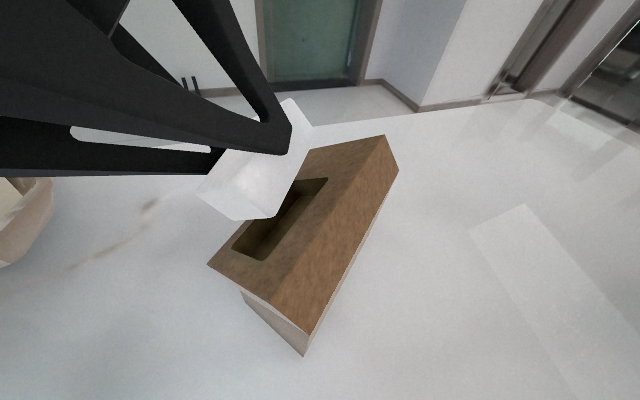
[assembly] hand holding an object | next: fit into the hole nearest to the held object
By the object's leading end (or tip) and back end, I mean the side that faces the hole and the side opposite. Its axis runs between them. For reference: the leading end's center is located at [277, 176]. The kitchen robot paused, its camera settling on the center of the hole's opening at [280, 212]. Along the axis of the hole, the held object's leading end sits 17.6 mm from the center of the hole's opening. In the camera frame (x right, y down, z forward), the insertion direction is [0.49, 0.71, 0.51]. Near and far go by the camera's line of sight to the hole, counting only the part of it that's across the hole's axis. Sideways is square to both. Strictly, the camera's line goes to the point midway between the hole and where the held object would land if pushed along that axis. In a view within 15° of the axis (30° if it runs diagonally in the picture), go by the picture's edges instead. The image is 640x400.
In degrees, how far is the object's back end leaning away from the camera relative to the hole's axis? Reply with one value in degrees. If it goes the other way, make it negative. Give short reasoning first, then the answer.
Leading end at [277, 176]
10 mm back along its center line: [263, 162]
If it were straight, that would be at [265, 160]
The difference has a component of 0.5 px closer to the camera
At about 0.56 px/mm, that's 0.5 / 0.56 = 0.9 mm
Its back end leans asin(0.9 / 10) = 5° that way, so its leading end points farther from the camera
=> -5
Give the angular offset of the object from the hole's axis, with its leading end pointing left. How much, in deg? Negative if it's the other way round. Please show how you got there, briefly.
Leading end at [277, 176]
10 mm back along its center line: [263, 162]
If it were straight, that would be at [265, 160]
The difference has a component of 2.6 px left
At about 2.07 px/mm, that's 2.6 / 2.07 = 1.3 mm
Its back end leans asin(1.3 / 10) = 7° that way, so its leading end points right
=> -7
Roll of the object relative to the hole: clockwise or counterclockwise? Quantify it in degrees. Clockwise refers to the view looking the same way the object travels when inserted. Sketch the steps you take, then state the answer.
Across its leading end, its midline runs from [252, 220] to [296, 141]
Matched to the hole, that would run from [247, 220] to [301, 139]
So it's rolled about 10° counterclockwise
=> Counterclockwise, 10 degrees
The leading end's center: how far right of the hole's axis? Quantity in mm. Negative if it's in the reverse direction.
10.5
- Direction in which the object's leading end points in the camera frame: [0.54, 0.59, 0.59]
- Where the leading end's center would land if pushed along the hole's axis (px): [295, 200]
